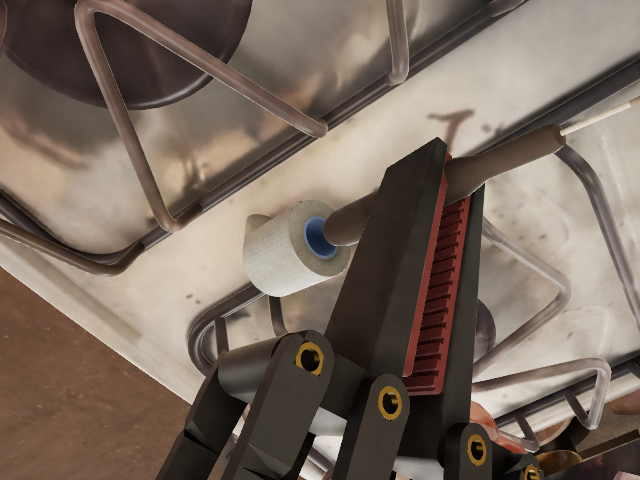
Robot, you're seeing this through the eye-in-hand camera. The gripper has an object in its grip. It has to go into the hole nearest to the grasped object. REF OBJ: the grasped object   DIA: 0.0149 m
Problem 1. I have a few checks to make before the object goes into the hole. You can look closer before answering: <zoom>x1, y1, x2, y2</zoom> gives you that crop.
<zoom>250, 160, 390, 300</zoom>
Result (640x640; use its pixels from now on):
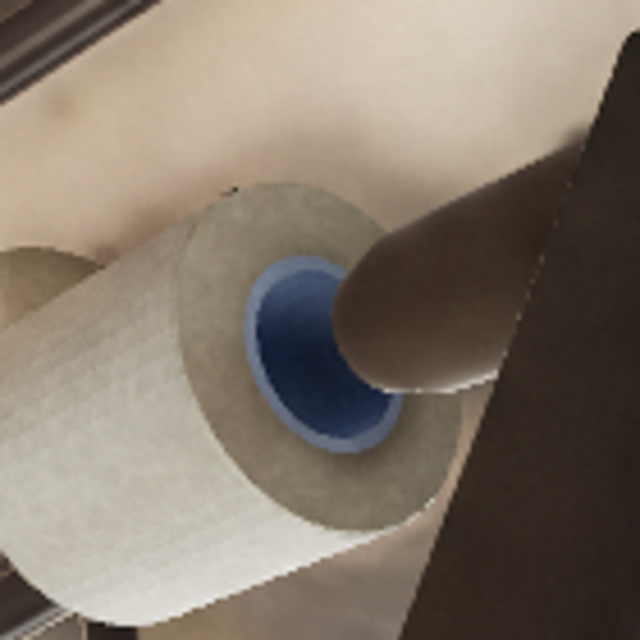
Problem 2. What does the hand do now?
Swing the object's back end 8.0° away from the camera, pivoting on its leading end. Move the object 3 mm away from the camera. Then slide it straight in.
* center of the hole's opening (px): (326,353)
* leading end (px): (380,329)
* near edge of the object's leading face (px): (331,353)
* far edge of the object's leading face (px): (427,306)
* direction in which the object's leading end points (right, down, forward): [-0.56, 0.24, 0.80]
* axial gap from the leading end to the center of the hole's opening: 10 mm
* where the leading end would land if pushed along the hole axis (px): (310,364)
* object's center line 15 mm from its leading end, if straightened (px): (497,271)
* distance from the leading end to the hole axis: 3 mm
